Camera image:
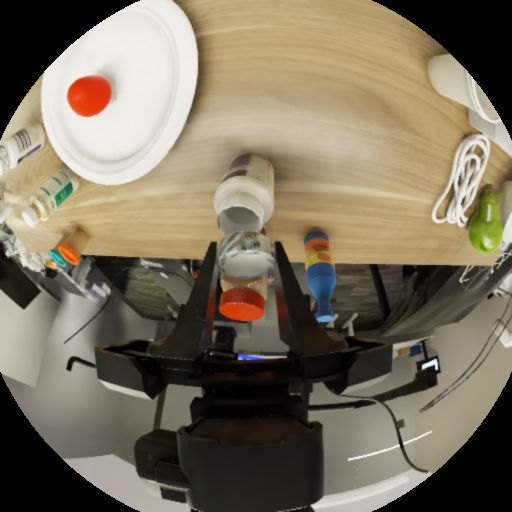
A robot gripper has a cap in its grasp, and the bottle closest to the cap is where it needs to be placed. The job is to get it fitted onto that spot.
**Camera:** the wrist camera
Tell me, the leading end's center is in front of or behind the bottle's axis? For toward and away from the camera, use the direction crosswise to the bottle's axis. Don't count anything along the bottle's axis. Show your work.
Leading end at [245, 245], bottle at [239, 223]
Gap along the axis ≈ 7.2 mm
Pushed straight on, it lands at [246, 238]
Its miss has a component of 13.6 px away from the viewer
Scale that way ≈ 1.06 px/mm
Offset = 13.6 / 1.06 = 12.8 mm
=> behind
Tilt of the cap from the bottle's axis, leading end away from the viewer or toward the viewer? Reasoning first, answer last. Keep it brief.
If it were straight, the cap would be seen about 47° from end-on
It's seen about 57° from end-on
Its back end leans 57 - 47 = 10° away from the viewer, so its leading end points toward the viewer
=> toward
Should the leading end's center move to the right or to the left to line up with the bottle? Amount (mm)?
left, 6.6 mm
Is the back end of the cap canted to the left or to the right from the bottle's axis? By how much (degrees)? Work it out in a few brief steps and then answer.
Leading end at [245, 245]
10 mm back along its center line: [245, 258]
If it were straight, that would be at [243, 256]
The difference has a component of 2.3 px to the right
At about 1.51 px/mm, that's 2.3 / 1.51 = 1.5 mm
Its back end leans asin(1.5 / 10) = 9° that way, so its leading end points to the left
=> right, 9°
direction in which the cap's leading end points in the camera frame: [-0.05, -0.87, 0.50]
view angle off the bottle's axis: 41°
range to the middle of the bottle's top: 13.0 cm
